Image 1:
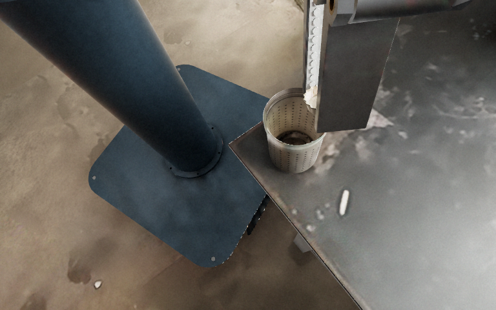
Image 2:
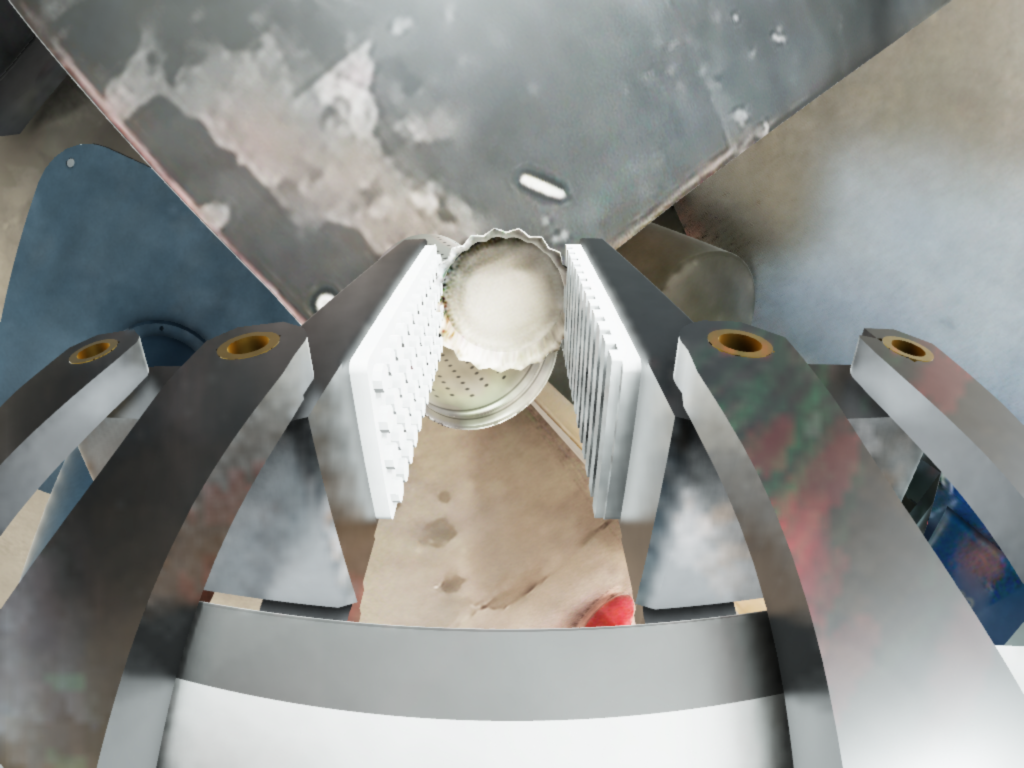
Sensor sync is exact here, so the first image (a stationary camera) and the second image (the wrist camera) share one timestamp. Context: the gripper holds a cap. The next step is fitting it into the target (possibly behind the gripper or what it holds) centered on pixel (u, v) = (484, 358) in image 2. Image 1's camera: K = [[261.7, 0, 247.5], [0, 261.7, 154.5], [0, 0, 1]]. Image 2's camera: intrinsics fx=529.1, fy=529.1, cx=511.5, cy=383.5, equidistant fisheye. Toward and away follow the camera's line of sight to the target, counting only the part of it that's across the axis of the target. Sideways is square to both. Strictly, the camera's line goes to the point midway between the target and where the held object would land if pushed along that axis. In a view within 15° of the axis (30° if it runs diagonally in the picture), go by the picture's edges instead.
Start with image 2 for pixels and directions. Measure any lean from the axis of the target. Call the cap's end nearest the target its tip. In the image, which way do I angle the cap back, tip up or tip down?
Tip down
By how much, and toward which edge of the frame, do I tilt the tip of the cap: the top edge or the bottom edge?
18° toward the bottom edge
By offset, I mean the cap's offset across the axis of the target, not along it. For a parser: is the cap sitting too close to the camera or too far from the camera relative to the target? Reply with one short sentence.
It is too close to the camera.
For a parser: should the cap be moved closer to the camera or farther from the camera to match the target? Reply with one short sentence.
It should be moved farther from the camera.
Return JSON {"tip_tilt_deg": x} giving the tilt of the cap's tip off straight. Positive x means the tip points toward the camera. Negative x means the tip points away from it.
{"tip_tilt_deg": -17}
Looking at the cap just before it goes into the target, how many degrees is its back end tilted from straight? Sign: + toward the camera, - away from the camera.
+17°
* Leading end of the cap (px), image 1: (331, 106)
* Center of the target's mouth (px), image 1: (296, 115)
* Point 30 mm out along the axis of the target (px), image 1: (299, 82)
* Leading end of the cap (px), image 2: (503, 294)
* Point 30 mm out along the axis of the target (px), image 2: (545, 427)
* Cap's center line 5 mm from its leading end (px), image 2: (502, 302)
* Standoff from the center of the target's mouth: 7.7 mm
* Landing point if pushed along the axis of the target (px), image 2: (489, 282)
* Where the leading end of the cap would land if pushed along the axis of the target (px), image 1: (329, 113)
